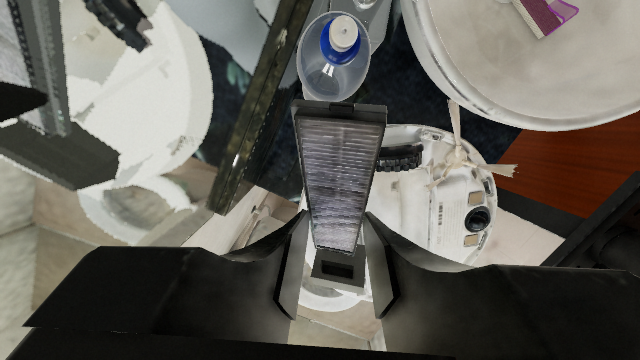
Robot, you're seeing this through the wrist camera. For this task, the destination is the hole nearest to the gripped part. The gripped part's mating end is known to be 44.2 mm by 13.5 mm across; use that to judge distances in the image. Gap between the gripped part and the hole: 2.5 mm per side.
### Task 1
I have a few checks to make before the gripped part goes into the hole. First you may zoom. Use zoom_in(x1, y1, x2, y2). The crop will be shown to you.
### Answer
zoom_in(210, 100, 440, 330)
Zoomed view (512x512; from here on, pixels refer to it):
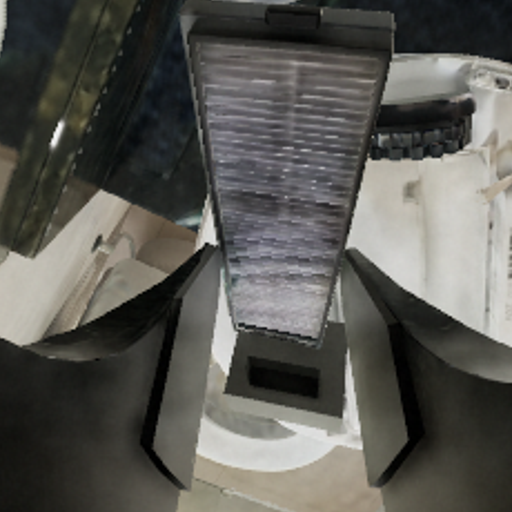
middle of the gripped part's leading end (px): (274, 326)
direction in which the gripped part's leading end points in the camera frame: [0.04, 0.67, 0.74]
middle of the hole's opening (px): (281, 376)

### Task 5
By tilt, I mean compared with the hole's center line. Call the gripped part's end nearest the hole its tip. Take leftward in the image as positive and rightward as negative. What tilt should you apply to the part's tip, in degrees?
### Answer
-3°

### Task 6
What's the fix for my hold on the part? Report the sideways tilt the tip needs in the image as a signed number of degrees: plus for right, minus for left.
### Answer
3°
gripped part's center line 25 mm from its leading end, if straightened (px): (271, 301)

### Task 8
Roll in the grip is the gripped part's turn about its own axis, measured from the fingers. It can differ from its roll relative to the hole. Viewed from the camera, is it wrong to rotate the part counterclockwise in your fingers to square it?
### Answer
No

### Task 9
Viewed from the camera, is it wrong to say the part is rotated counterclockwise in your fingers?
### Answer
Yes

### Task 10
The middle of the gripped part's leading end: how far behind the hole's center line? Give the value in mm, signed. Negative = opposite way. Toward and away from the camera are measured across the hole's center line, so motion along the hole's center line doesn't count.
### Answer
-10

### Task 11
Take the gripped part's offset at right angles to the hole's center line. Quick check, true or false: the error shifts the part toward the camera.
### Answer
True
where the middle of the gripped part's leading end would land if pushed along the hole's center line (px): (281, 392)
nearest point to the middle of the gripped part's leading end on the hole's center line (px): (273, 305)
